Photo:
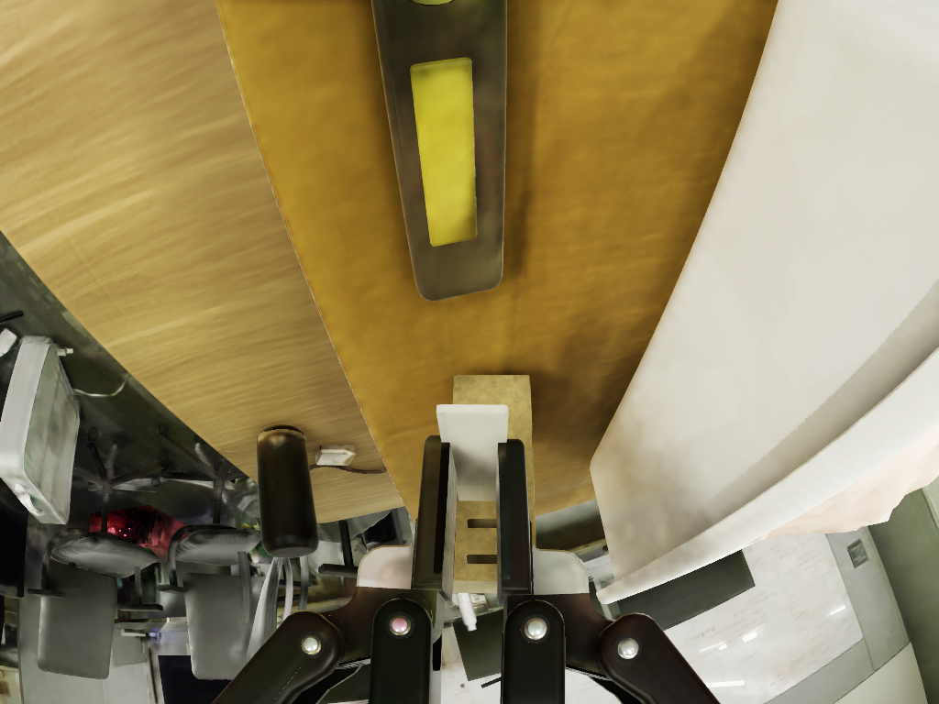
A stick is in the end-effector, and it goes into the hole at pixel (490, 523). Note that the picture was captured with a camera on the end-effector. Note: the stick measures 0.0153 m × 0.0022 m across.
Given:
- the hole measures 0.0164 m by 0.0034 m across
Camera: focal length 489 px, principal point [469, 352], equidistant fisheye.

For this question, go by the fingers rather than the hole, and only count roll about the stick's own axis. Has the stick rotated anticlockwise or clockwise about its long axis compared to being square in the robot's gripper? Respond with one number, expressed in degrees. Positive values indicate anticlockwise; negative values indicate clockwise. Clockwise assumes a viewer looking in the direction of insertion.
0
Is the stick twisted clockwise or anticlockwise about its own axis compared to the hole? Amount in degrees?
0°
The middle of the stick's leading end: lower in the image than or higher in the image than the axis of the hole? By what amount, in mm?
2.5 mm higher
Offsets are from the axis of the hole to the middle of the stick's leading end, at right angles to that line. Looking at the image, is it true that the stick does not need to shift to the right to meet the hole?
No
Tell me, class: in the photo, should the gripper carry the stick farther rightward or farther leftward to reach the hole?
It should carry it farther rightward.
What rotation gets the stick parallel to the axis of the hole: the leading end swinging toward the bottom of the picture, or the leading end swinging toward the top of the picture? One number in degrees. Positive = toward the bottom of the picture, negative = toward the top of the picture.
-3
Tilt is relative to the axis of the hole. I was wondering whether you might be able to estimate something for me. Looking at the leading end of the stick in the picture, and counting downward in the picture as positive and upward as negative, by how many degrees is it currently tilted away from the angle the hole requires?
+3°
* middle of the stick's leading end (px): [478, 499]
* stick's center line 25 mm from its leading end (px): [476, 467]
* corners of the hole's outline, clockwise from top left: [467, 518], [514, 518], [514, 528], [466, 527]
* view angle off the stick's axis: 20°
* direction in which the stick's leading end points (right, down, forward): [0.03, 0.61, 0.80]
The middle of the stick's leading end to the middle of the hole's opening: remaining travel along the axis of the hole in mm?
Unclear when looking along the axis: probably 15 to 33 mm. A look from the side would help.
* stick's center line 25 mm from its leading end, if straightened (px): [477, 471]
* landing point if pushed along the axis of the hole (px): [478, 516]
